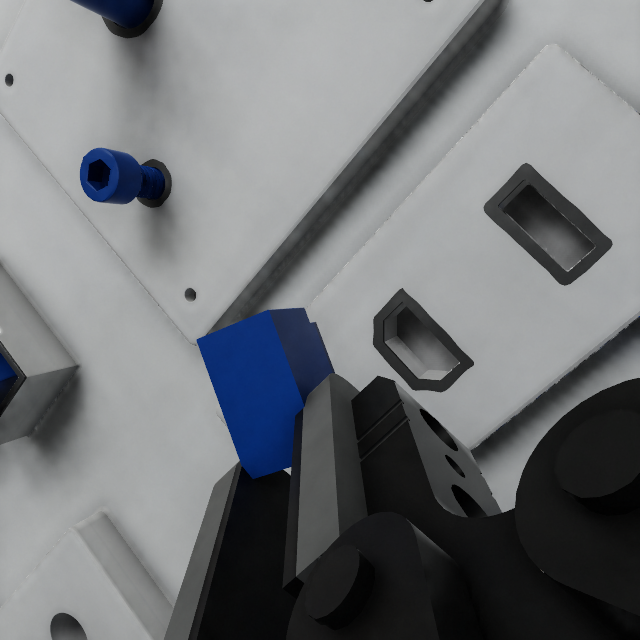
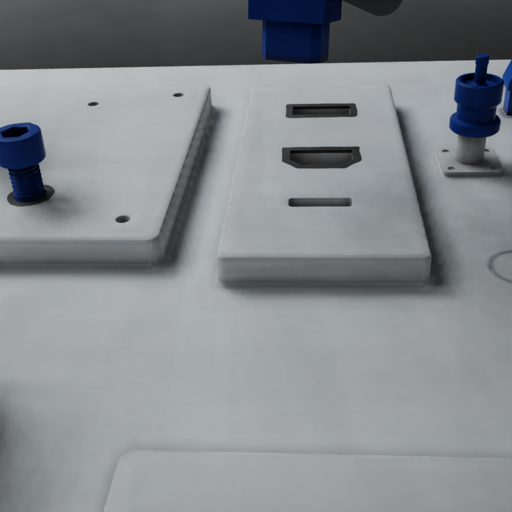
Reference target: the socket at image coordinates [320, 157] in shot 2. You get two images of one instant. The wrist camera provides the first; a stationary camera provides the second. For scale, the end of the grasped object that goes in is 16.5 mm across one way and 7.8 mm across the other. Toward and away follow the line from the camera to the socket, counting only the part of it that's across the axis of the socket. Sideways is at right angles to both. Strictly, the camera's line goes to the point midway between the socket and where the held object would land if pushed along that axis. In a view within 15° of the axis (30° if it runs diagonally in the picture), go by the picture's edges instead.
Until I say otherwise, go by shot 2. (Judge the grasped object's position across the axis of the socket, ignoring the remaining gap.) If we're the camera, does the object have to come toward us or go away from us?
away from us
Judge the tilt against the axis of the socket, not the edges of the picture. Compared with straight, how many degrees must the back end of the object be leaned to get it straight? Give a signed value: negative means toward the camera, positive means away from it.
-9°
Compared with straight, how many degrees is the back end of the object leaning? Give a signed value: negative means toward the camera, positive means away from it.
+9°
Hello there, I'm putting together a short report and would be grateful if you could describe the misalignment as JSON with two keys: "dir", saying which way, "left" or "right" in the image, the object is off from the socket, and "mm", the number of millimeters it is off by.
{"dir": "left", "mm": 7}
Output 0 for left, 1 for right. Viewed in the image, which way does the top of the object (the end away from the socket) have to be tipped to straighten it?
0
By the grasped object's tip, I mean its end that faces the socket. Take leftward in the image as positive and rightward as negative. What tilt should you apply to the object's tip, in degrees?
-3°
